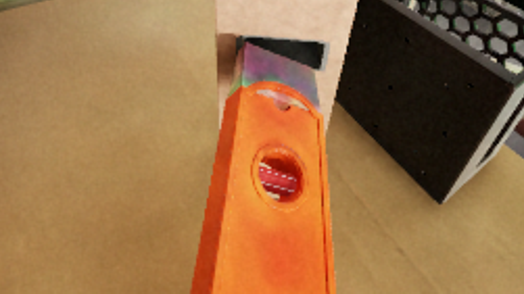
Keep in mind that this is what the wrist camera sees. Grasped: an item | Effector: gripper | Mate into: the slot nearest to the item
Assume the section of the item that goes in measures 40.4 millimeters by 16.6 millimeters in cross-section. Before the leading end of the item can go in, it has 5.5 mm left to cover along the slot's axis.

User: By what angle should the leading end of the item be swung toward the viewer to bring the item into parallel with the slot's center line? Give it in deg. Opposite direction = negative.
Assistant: -4.8
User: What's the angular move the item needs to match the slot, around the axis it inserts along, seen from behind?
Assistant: 24.9 degrees counterclockwise
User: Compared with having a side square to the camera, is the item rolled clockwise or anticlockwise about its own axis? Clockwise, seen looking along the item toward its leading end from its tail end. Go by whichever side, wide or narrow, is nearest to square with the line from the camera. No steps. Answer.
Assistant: Clockwise
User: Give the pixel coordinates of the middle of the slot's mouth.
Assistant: (281, 53)
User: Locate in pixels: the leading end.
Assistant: (277, 58)
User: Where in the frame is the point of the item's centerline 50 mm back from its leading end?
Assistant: (272, 151)
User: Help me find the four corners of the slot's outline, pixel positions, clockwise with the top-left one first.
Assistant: (241, 35), (325, 42), (320, 70), (240, 63)
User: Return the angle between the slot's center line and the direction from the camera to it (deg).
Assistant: 42.9°
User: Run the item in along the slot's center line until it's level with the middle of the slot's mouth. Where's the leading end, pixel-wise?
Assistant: (277, 50)
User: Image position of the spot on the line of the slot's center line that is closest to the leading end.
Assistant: (281, 60)
